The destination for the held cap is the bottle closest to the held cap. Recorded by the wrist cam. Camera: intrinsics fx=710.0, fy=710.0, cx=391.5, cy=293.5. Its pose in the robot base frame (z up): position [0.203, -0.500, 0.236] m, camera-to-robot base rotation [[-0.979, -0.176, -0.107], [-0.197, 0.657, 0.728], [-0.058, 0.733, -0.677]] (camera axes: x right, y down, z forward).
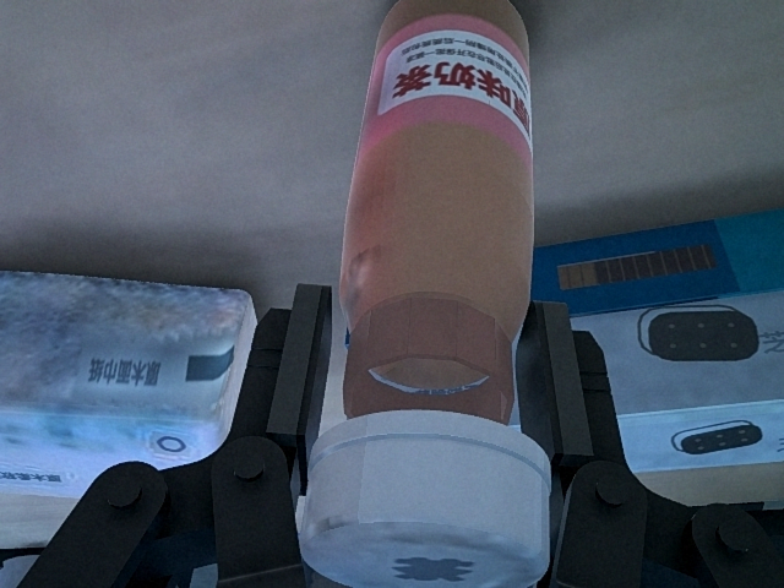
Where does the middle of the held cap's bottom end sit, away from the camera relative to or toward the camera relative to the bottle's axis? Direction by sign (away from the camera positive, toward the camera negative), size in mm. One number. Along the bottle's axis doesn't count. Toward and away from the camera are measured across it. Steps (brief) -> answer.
Leading end at [429, 465], bottle at [426, 407]
Gap along the axis ≈ 19.5 mm
Pushed straight on, it lands at [431, 374]
Its miss has a component of 33.6 px toward the camera
Scale that way ≈ 2.95 px/mm
Offset = 33.6 / 2.95 = 11.4 mm
=> -11.4
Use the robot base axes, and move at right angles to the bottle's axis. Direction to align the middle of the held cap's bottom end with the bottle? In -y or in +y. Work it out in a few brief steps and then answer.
Move right ≈ -0.7 mm, along [-0.98, -0.22, 0.00]
Move away from the camera ≈ 11.4 mm, along [-0.22, 0.98, 0.00]
y: -0.7 × -0.22 + 11.4 × 0.98 = 11.3 mm
=> +y
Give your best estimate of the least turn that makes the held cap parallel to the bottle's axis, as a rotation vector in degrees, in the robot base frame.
[5, 0, 0]
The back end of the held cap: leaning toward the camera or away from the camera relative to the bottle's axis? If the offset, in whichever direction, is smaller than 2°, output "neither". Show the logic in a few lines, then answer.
If it were straight, the held cap would be seen about 61° from end-on
It's seen about 66° from end-on
Its back end leans 66 - 61 = 5° away from the camera, so its leading end points toward the camera
=> away
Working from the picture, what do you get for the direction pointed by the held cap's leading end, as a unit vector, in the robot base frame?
[0.00, -0.09, -1.00]
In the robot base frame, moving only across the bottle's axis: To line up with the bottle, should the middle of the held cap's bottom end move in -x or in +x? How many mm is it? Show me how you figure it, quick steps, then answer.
Move right ≈ -0.7 mm, along [-0.98, -0.22, 0.00]
Move away from the camera ≈ 11.4 mm, along [-0.22, 0.98, 0.00]
x: -0.7 × -0.98 + 11.4 × -0.22 = -1.8 mm
=> 1.8 mm -x
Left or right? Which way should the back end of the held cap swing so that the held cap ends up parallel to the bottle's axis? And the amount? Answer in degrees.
1° right
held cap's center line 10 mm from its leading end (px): [426, 523]
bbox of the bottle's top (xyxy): [342, 354, 513, 451]
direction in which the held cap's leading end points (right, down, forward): [0.08, -0.79, 0.60]
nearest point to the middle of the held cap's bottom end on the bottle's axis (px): [424, 496]
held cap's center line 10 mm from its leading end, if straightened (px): [427, 521]
